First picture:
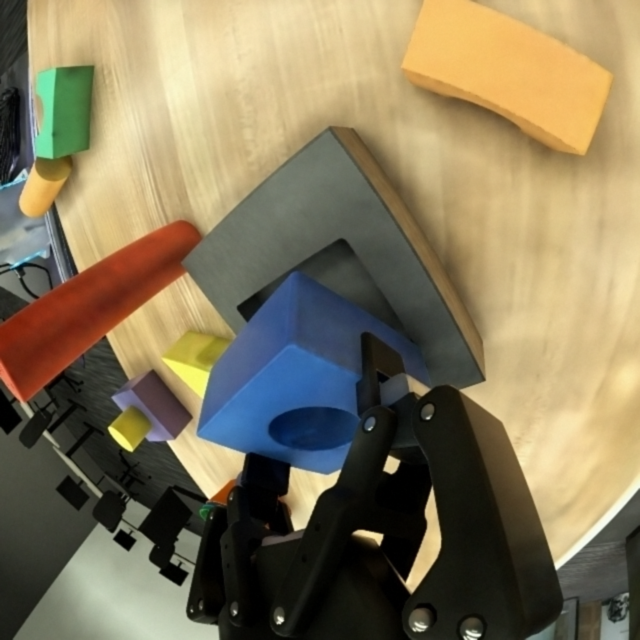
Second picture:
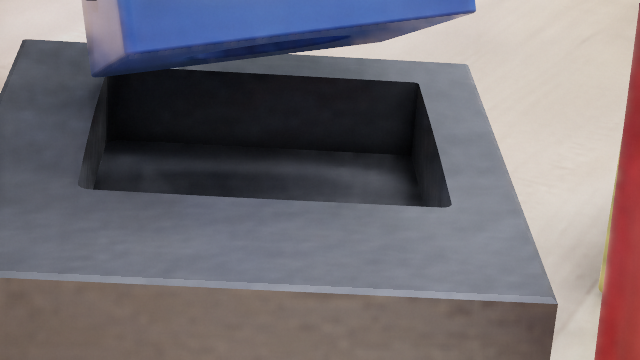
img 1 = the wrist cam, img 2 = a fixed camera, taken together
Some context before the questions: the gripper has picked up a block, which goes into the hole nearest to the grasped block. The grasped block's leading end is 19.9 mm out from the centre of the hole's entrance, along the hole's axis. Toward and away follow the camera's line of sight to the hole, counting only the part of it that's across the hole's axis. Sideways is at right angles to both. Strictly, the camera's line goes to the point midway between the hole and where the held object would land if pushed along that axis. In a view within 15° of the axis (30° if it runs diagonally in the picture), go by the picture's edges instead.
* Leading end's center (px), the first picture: [313, 361]
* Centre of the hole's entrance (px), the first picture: [327, 337]
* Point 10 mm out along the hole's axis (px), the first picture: [320, 348]
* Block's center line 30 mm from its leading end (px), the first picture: [315, 415]
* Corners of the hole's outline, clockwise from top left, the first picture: [234, 307], [343, 234], [431, 370], [315, 406]
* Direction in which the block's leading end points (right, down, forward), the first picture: [-0.03, -0.67, 0.74]
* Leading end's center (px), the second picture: [269, 47]
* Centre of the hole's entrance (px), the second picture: [264, 130]
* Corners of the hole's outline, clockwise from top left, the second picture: [106, 65], [419, 82], [454, 208], [74, 189]
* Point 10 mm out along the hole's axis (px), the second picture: [267, 89]
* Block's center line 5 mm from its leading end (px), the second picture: [266, 26]
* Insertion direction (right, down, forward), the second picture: [-0.07, 0.92, 0.39]
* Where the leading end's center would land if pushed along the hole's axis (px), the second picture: [264, 129]
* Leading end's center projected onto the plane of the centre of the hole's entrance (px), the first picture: [327, 338]

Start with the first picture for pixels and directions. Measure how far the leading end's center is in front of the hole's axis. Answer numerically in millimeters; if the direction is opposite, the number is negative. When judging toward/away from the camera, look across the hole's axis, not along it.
-0.3

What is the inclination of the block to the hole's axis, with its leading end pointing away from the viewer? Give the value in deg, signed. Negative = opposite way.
-0.2

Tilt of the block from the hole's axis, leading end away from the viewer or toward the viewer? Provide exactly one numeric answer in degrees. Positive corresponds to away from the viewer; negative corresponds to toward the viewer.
-0.2

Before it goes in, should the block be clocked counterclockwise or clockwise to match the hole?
clockwise
